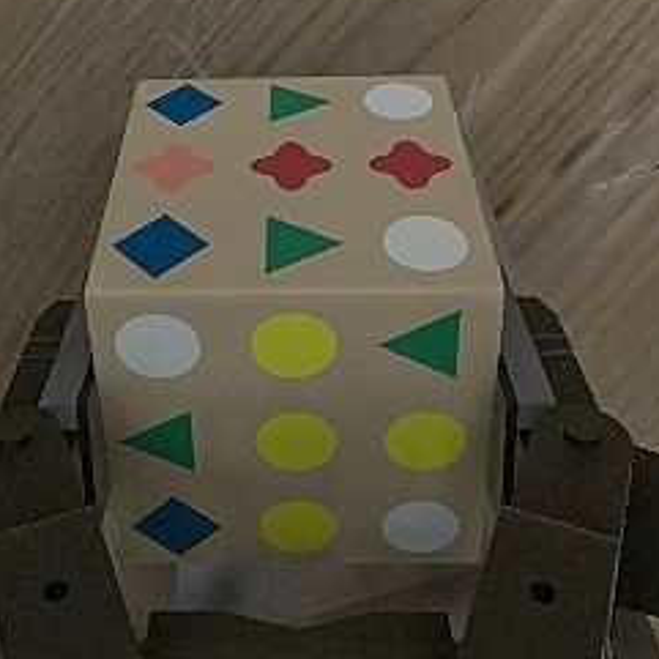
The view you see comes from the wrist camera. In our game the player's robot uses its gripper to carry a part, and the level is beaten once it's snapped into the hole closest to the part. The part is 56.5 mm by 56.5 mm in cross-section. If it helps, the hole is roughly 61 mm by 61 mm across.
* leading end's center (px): (297, 420)

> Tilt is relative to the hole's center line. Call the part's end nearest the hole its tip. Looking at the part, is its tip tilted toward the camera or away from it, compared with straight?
away

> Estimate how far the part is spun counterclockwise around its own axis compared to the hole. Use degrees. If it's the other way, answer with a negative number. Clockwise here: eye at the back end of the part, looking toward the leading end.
-2

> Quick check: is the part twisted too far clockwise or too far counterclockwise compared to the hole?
clockwise
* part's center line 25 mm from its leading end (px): (294, 316)
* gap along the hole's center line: 15 mm
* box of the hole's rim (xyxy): [168, 311, 521, 655]
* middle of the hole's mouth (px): (330, 461)

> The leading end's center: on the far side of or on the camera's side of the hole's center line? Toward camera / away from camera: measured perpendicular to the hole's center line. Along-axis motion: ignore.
camera's side

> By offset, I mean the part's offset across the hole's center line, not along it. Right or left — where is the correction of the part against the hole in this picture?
Right

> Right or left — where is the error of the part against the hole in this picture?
Left
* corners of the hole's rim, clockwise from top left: (195, 395), (455, 311), (521, 555), (168, 655)

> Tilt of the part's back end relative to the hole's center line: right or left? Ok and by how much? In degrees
17° right

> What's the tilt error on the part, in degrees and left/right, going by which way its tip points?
17° left
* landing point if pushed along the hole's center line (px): (326, 479)
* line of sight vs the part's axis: 41°
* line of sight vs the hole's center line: 48°
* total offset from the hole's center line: 4 mm
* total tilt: 21°
